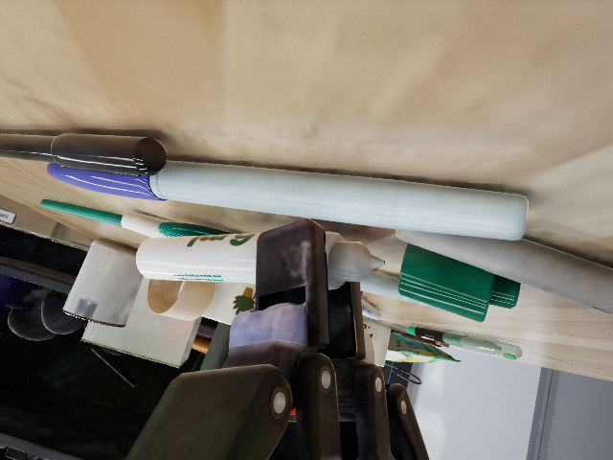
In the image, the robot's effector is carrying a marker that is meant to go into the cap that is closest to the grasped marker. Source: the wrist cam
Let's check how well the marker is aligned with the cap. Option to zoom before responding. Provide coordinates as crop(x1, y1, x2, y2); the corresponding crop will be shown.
crop(300, 200, 440, 340)
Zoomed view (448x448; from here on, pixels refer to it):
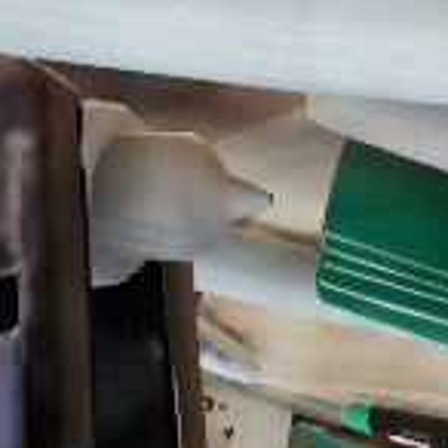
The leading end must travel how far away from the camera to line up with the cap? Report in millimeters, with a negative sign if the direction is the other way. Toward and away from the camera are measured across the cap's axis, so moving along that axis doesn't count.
-0.2
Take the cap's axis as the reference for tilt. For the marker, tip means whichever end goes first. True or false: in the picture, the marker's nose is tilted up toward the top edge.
True
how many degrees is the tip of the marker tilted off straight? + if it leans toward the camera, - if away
+14°
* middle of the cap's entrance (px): (338, 212)
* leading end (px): (271, 199)
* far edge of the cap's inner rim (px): (349, 214)
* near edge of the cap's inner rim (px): (327, 210)
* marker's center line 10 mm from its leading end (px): (171, 197)
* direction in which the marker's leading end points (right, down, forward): [0.82, -0.03, -0.57]
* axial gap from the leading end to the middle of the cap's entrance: 6.0 mm
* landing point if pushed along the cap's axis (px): (339, 213)
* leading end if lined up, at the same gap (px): (271, 198)
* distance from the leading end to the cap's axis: 0.2 mm
